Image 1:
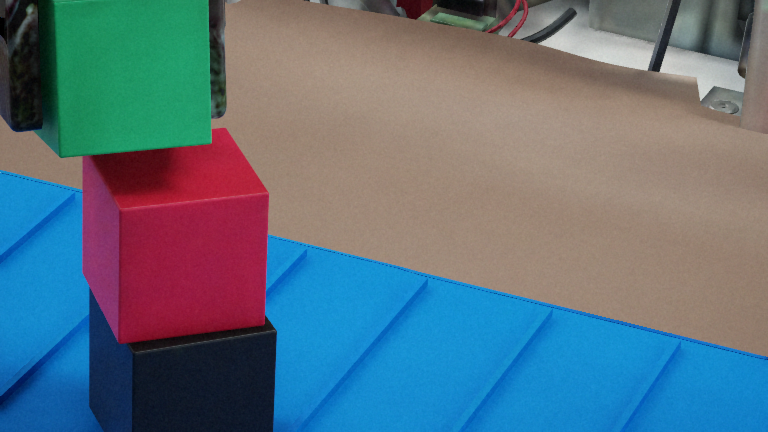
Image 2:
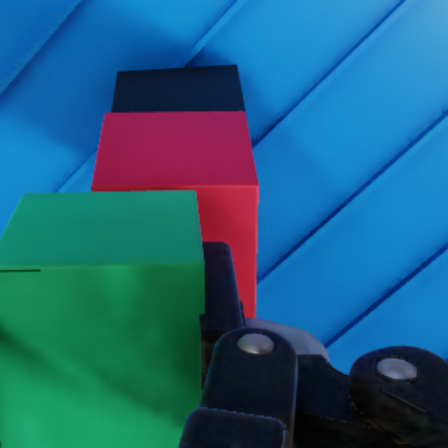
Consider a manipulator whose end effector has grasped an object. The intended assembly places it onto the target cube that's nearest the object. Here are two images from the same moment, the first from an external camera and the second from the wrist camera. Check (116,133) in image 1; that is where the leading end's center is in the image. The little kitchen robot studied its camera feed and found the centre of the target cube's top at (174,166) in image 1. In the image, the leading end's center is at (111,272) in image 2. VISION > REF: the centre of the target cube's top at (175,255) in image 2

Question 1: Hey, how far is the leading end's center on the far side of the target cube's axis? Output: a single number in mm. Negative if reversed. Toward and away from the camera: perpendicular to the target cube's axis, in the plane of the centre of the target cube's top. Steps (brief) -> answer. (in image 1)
Image 1: leading end at (116,133), target cube at (174,166)
Image 2: leading end at (111,272), target cube at (175,255)
Let g be the gap along the axis, d the offset away from image 1's camera, and s the offset to the right in image 1
s ≈ -13.4 mm
In image 1 it looks 7.2 mm out along the axis: 0.89 g + 0.45 d + 0.01 s = 7.2
In image 2 it looks 3.4 mm out along the axis: 0.59 g - 0.78 d + 0.21 s = 3.4
Solving: g = 8.9 mm, d = -1.3 mm
Answer: -1.3
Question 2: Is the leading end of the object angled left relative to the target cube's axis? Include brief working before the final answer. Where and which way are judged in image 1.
Leading end at (116,133)
30 mm back along its center line: (112,5)
If it were straight, that would be at (117,13)
The difference has a component of 5.6 px left
At about 4.46 px/mm, that's 5.6 / 4.46 = 1.3 mm
Its rear end leans asin(1.3 / 30) = 2° that way, so its leading end points right
Answer: No
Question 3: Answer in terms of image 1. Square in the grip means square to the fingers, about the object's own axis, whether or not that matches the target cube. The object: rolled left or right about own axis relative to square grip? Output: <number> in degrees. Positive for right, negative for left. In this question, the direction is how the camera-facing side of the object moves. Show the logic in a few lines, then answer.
Across its leading end, its midline runs from (41,140) to (190,127)
Square in the fingers, that would run from (41,140) to (190,127)
So it's rolled about 0°
Answer: 0
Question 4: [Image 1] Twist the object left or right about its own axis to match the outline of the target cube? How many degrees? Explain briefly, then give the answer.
Across its leading end, its midline runs from (41,140) to (190,127)
Matched to the target cube, that would run from (41,140) to (190,127)
So it's rolled about 0°
Answer: 0°
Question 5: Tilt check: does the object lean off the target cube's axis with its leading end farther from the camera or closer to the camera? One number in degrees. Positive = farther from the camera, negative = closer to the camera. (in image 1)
-12
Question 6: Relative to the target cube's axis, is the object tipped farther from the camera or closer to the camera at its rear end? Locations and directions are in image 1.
Farther
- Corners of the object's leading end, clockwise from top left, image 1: (24,123), (170,110), (212,144), (59,158)
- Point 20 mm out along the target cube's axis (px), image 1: (176,88)
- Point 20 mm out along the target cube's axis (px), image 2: (176,318)
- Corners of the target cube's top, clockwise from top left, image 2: (89,185), (260,184), (256,321), (98,321)
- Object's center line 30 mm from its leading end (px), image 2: (100,349)
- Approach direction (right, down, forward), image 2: [0.04, -0.38, 0.93]
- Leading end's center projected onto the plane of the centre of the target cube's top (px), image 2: (114,247)
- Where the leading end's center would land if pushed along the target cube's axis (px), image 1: (116,168)
